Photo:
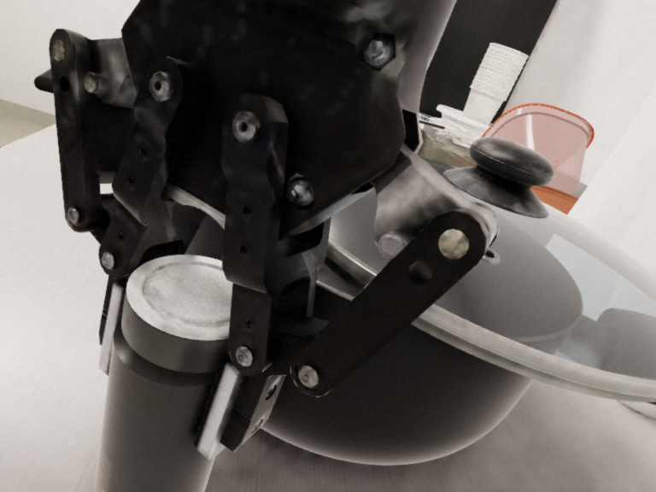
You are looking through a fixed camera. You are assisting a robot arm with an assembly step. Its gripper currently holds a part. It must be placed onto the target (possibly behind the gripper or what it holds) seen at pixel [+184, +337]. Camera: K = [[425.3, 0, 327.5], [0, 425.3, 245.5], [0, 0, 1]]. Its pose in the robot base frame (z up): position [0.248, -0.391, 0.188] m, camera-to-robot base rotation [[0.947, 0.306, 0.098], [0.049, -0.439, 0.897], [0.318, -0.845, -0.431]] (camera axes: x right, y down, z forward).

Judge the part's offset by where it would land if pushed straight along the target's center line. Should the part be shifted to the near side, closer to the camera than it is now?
Yes
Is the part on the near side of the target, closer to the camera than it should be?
No
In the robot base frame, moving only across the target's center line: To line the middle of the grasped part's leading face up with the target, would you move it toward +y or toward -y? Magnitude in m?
0.001 m -y
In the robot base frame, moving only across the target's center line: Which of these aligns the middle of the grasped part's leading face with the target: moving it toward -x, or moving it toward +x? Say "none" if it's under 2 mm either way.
none
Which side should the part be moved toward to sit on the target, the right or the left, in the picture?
left
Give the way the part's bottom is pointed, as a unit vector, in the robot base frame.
[0.00, 0.00, -1.00]
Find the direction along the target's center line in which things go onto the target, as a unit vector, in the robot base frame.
[0.00, 0.00, -1.00]
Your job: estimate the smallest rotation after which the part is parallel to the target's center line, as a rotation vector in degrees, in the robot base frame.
[0, 0, 0]
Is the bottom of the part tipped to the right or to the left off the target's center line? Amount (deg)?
0 degrees
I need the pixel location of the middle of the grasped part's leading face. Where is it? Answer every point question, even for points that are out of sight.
(193, 324)
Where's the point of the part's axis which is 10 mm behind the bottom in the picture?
(199, 298)
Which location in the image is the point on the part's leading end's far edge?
(201, 286)
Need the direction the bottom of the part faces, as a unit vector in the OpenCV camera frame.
[-0.32, 0.84, 0.43]
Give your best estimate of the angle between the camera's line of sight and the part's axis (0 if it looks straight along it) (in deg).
50
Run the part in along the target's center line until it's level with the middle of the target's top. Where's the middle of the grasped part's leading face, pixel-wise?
(190, 336)
